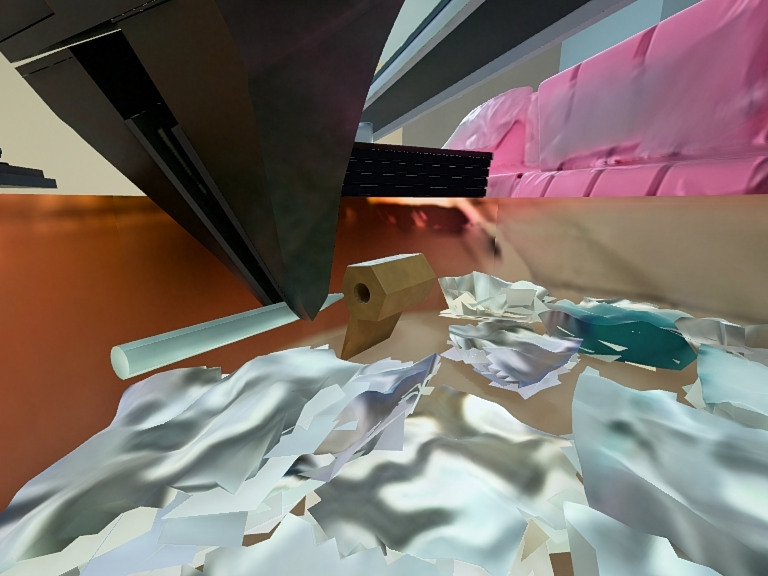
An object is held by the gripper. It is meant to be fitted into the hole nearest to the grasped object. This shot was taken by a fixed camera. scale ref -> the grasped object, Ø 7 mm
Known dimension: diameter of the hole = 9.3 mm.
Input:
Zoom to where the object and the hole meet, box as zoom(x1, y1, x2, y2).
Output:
zoom(290, 240, 390, 340)
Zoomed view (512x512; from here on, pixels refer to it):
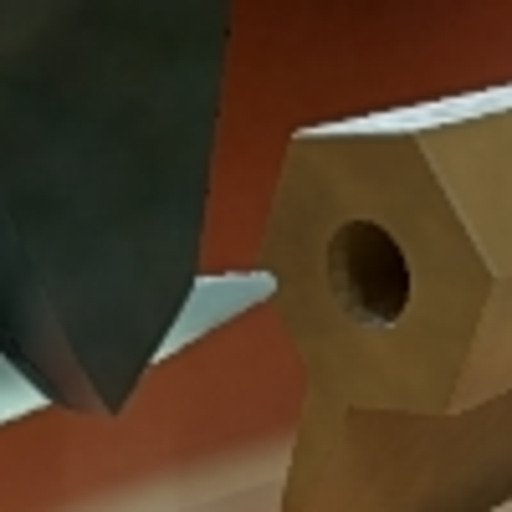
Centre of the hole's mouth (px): [366, 274]
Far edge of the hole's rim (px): [328, 285]
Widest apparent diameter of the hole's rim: 111 px
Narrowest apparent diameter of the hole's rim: 80 px
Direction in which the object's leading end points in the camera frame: [0.47, -0.16, 0.87]
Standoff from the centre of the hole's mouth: 11.5 mm
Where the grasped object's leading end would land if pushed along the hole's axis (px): [365, 253]
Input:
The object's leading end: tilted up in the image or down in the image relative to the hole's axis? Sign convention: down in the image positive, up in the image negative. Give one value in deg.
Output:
0.0
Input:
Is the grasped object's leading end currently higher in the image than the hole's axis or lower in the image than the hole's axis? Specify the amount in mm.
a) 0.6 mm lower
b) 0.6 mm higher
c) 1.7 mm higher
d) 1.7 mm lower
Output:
c
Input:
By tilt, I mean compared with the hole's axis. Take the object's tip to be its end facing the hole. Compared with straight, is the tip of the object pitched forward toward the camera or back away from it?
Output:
The tip is pitched back away from the camera.
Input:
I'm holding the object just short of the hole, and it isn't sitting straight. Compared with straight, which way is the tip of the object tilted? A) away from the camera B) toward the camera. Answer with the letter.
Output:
A
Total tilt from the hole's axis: 10.2°
